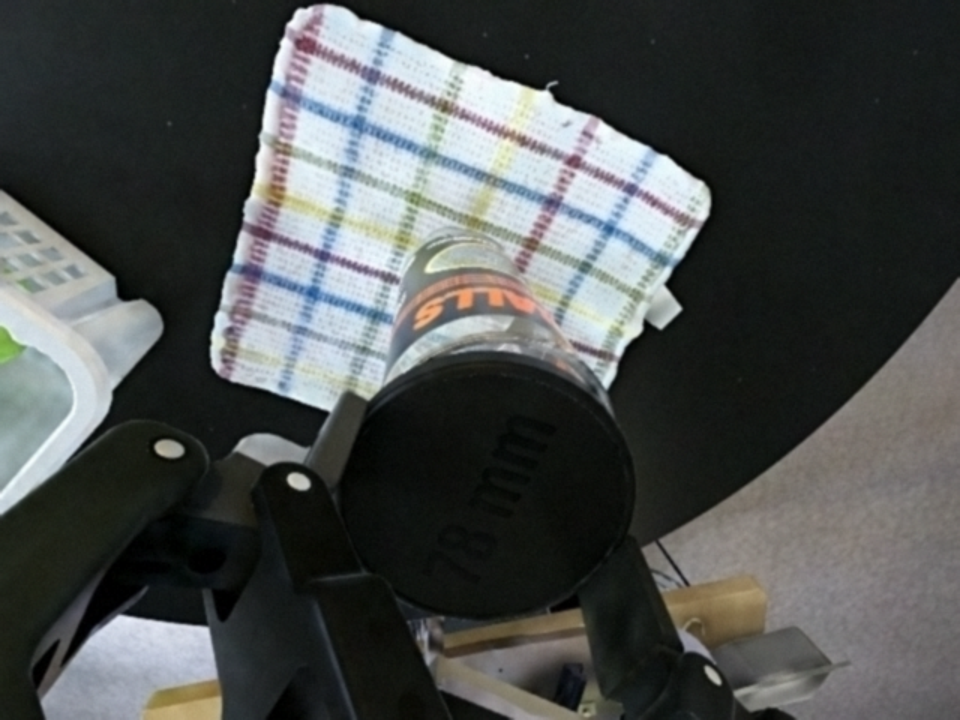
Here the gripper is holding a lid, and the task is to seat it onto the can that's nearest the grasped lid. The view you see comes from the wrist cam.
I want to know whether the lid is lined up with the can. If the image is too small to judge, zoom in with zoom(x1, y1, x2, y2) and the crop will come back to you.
zoom(300, 170, 760, 630)
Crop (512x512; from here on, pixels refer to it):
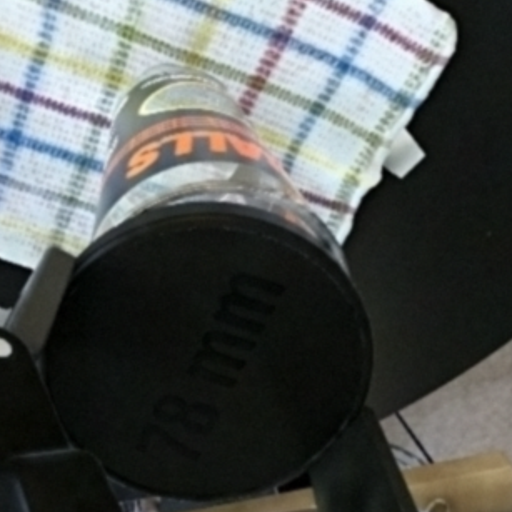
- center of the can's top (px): (217, 311)
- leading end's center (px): (205, 351)
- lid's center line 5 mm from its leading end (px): (206, 363)
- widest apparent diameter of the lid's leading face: 320 px
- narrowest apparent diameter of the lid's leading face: 275 px
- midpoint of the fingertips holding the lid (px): (204, 337)
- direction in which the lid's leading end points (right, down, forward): [-0.03, -0.34, 0.94]
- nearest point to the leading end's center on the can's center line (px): (225, 347)
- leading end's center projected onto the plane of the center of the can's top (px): (199, 315)
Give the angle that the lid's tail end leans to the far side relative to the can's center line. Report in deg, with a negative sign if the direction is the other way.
-4.0
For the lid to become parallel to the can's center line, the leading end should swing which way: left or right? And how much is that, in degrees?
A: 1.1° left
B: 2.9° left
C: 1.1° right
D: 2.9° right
B
